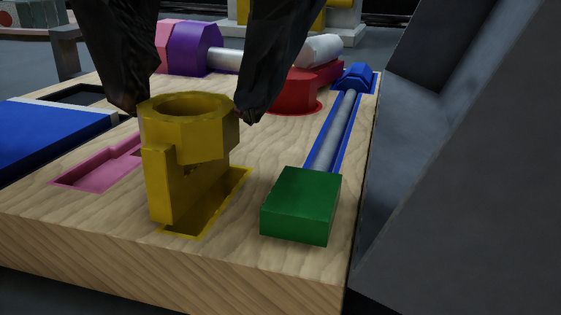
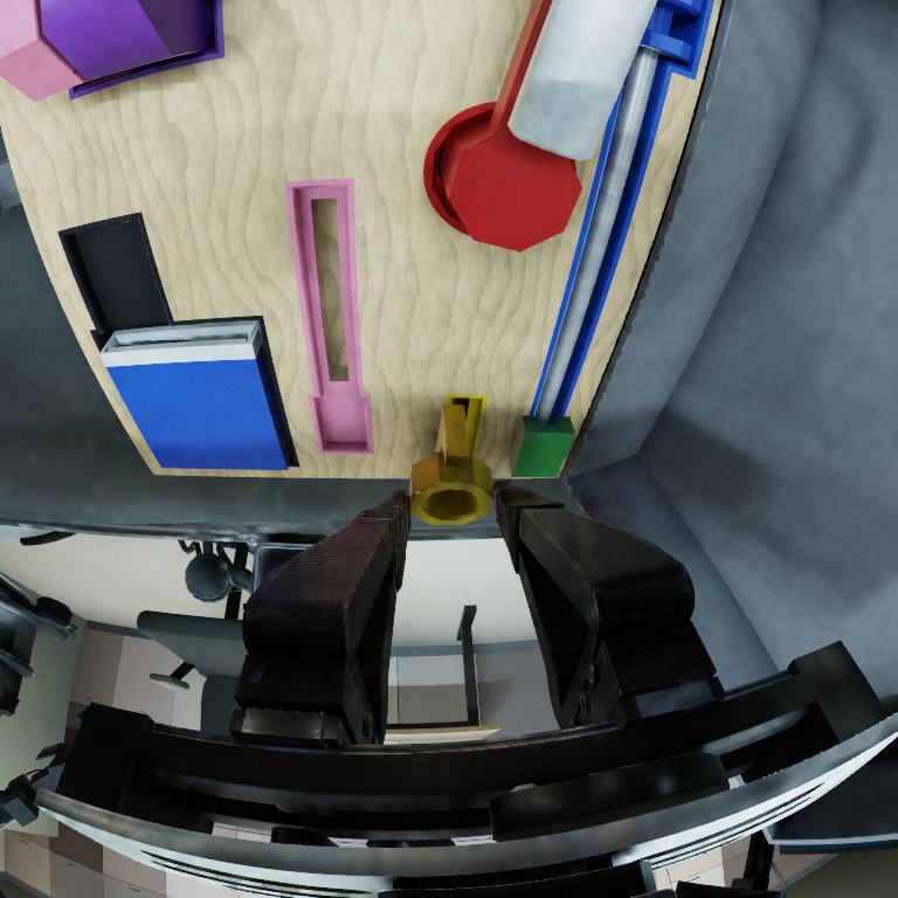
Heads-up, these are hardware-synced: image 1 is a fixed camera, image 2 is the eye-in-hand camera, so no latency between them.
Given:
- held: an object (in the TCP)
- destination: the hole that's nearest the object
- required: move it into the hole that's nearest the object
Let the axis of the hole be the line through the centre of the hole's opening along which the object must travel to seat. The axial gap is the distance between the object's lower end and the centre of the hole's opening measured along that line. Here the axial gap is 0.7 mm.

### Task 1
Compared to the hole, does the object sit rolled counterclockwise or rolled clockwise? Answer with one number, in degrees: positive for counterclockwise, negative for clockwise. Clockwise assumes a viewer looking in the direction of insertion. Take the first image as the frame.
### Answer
-3
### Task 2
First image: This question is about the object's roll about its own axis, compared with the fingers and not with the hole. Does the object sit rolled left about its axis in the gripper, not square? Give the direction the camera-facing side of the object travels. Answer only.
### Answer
Yes
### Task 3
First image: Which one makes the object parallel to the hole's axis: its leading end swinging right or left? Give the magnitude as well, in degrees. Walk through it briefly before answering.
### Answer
Leading end at (194, 191)
20 mm back along its center line: (189, 131)
If it were straight, that would be at (190, 131)
The difference has a component of 0.3 px left
At about 3.59 px/mm, that's 0.3 / 3.59 = 0.1 mm
Its back end leans asin(0.1 / 20) = 0° that way
So: 0°
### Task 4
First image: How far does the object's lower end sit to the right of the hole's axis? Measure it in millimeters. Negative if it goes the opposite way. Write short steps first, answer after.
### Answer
Leading end at (194, 191), hole at (211, 195)
Gap along the axis ≈ 0.7 mm
Pushed straight in, it lands at (195, 193)
Its miss has a component of 16.1 px left
Scale that way ≈ 3.31 px/mm
Offset = 16.1 / 3.31 = 4.9 mm
So: -4.9
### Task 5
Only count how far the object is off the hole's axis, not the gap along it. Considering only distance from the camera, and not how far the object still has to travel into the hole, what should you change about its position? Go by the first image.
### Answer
Move it closer to the camera
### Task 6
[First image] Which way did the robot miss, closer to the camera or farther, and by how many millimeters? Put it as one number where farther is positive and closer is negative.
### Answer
+2.1 mm
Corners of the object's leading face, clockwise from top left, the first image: (150, 221), (211, 164), (230, 167), (172, 226)
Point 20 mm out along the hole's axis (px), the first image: (208, 135)
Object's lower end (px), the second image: (446, 439)
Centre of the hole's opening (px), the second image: (461, 437)
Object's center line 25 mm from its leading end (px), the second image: (450, 497)
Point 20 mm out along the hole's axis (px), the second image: (466, 482)
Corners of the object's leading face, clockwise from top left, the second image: (443, 403), (464, 404), (449, 469), (432, 468)
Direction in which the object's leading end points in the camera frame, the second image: [-0.05, -0.78, 0.63]
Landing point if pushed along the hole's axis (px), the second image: (446, 437)
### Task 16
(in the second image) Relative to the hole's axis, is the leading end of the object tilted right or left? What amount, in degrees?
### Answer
0°
